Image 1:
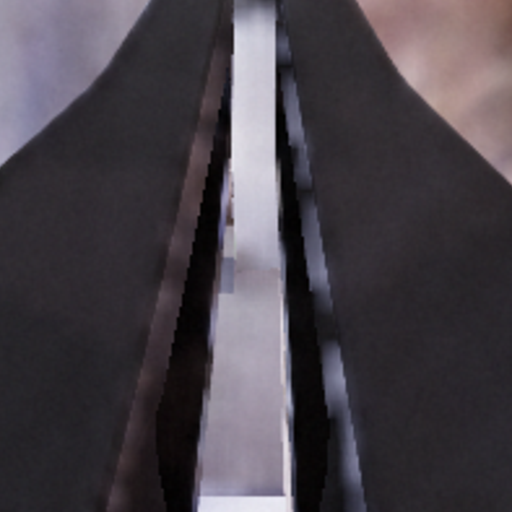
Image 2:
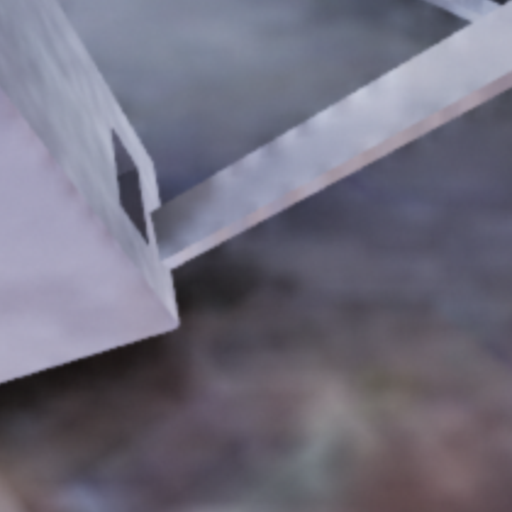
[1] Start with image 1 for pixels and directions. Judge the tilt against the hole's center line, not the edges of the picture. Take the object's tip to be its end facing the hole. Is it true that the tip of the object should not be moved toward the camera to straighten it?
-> No

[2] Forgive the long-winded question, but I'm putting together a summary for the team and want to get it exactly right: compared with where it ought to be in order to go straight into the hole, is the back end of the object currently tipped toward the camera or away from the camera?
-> Toward

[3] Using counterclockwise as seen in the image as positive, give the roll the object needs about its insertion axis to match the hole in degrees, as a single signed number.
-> -6

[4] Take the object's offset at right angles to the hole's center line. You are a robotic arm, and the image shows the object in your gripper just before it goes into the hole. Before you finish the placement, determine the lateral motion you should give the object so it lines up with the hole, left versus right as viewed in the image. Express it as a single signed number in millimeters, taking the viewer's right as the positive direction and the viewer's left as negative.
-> -9 mm

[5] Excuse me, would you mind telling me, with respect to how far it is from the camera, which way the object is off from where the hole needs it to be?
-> Too near the camera

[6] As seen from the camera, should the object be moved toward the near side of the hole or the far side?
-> far

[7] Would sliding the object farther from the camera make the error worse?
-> No
